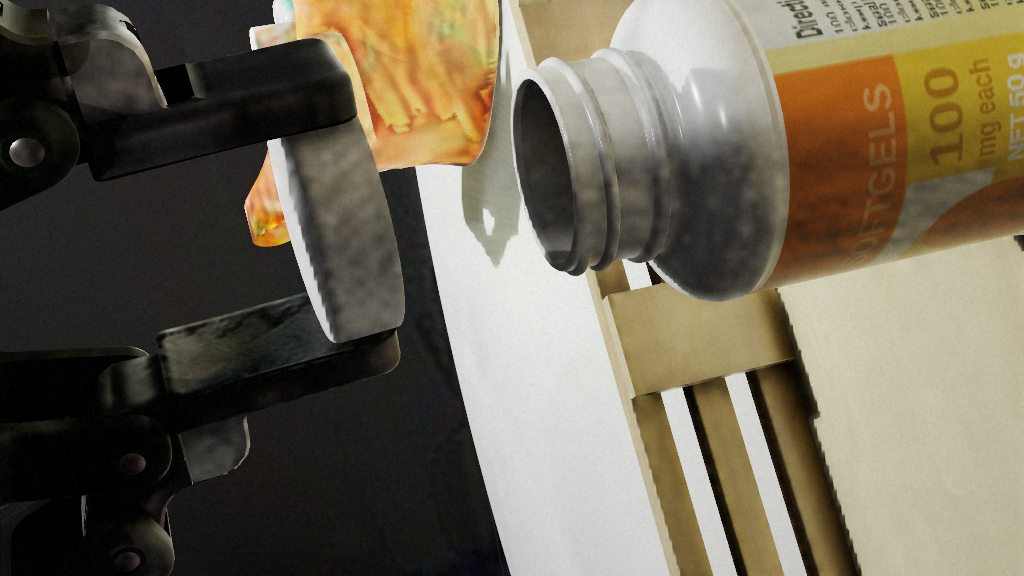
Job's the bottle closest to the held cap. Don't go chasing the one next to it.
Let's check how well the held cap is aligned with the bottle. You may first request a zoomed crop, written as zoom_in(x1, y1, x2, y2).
zoom_in(230, 10, 630, 410)
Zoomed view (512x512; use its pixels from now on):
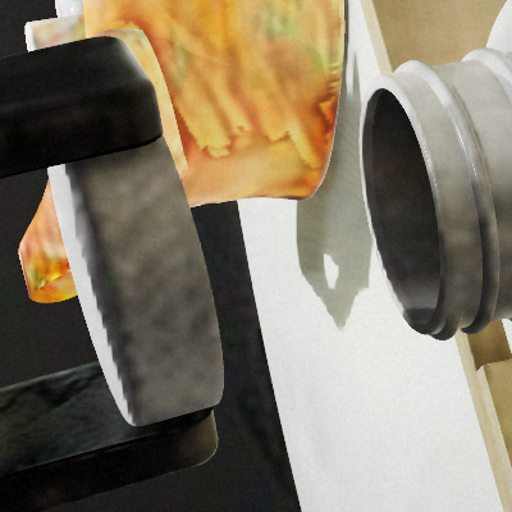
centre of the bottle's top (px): x=398, y=207
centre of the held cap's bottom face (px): x=172, y=249
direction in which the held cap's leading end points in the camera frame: [0.93, -0.27, 0.26]
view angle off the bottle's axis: 74 deg
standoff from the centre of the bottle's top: 31 mm
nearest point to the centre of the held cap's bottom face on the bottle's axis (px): x=168, y=250
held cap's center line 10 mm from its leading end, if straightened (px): x=93, y=264
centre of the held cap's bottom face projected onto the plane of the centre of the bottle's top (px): x=407, y=205
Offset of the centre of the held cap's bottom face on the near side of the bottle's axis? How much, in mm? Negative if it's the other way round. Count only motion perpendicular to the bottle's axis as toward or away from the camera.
4
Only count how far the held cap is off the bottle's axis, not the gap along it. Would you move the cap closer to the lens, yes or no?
No
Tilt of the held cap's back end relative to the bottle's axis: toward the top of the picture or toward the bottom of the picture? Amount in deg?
4 deg down
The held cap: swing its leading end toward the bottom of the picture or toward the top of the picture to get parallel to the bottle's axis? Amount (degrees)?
4 deg down
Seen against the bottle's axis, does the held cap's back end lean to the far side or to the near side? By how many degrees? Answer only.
2 deg to the near side
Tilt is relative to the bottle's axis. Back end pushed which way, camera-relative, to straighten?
Away from the camera.
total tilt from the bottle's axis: 4 deg
